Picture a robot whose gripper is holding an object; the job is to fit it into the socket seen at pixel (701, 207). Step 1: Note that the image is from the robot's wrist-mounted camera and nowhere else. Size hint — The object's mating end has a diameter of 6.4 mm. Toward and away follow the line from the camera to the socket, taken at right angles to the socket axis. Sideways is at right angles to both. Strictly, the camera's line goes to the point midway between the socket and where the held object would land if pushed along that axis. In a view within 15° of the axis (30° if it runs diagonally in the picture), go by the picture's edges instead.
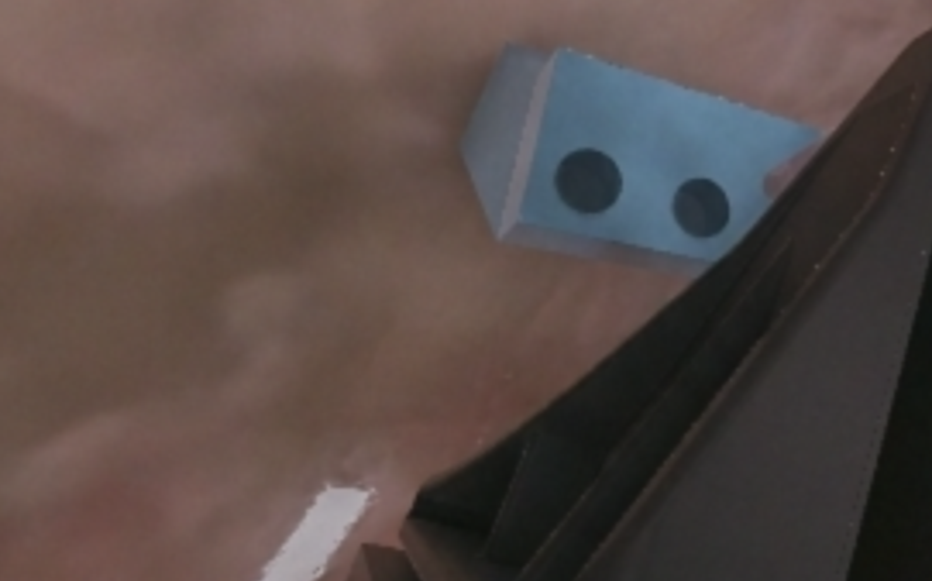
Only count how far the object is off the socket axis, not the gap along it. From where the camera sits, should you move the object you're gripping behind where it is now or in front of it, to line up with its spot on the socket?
In front
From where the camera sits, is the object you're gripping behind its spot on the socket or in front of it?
Behind
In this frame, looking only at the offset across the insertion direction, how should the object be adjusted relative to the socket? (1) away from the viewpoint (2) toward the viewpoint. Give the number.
2
